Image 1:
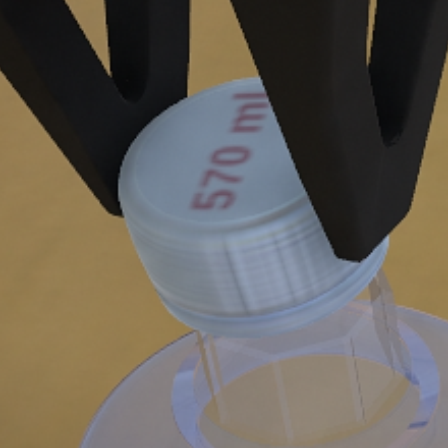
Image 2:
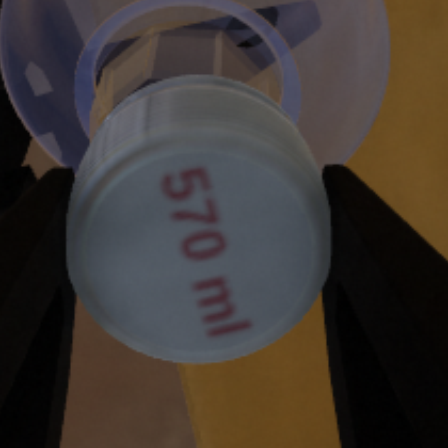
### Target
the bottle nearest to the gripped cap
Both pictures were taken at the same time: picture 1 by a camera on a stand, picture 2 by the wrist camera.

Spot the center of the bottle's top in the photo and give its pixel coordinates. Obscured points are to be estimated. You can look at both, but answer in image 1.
(289, 292)

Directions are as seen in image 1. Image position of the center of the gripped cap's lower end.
(272, 255)

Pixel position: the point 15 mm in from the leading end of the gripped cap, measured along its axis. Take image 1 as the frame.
(245, 170)

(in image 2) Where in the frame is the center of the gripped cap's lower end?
(197, 179)

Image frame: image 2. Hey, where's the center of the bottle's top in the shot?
(179, 152)

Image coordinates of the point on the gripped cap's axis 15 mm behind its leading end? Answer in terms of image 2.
(199, 238)

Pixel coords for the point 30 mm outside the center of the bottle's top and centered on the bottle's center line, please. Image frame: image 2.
(162, 296)

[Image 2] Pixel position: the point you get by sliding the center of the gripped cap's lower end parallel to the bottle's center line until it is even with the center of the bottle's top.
(198, 163)

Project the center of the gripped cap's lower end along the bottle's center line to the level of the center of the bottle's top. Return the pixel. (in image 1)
(277, 280)

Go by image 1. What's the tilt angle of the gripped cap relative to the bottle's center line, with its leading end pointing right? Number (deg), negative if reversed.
6

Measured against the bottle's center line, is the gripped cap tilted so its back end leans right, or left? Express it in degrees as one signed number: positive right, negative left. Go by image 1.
-6

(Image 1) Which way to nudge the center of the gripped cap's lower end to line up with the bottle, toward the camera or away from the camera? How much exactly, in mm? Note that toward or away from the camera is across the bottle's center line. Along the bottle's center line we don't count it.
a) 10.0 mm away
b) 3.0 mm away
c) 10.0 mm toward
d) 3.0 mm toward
d

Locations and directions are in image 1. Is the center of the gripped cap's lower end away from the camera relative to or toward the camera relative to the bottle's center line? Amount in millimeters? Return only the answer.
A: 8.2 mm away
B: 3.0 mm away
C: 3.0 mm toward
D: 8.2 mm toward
B

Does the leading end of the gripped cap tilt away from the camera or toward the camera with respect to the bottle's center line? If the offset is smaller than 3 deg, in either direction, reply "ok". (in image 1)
ok
